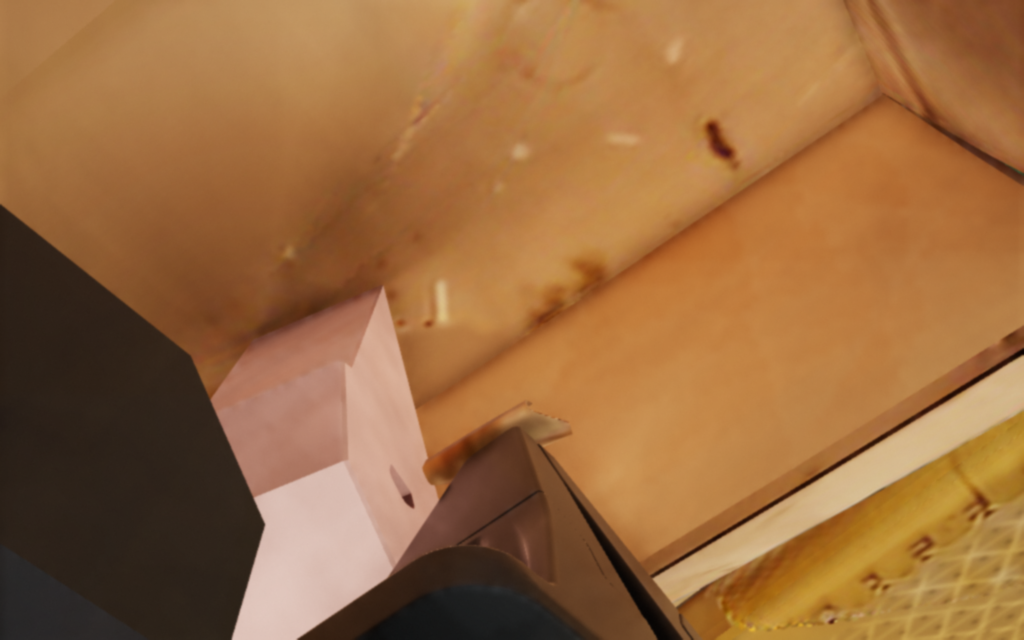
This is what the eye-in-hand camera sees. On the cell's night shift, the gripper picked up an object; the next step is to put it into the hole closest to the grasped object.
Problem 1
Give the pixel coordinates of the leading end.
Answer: (426, 473)
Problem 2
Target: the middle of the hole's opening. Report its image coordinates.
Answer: (402, 488)
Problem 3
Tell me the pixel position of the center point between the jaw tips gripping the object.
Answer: (514, 452)
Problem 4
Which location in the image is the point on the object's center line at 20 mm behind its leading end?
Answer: (542, 425)
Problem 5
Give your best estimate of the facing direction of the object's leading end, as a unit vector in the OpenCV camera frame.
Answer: [-0.90, 0.40, 0.20]
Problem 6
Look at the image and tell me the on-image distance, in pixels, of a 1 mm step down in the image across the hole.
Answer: 6.5
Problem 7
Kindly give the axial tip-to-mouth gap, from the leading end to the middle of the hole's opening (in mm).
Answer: 4.4 mm
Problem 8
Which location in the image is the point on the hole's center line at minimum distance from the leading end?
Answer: (428, 478)
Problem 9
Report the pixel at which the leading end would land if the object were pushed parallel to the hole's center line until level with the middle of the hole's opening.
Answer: (400, 484)
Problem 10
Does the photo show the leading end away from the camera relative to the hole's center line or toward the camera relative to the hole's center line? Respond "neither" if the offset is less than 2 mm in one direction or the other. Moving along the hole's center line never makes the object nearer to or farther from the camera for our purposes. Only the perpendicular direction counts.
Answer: neither
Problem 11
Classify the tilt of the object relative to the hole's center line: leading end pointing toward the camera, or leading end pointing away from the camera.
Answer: Away
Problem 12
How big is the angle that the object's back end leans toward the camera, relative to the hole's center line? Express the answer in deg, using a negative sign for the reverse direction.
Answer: +6
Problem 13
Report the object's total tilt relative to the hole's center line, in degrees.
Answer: 6°
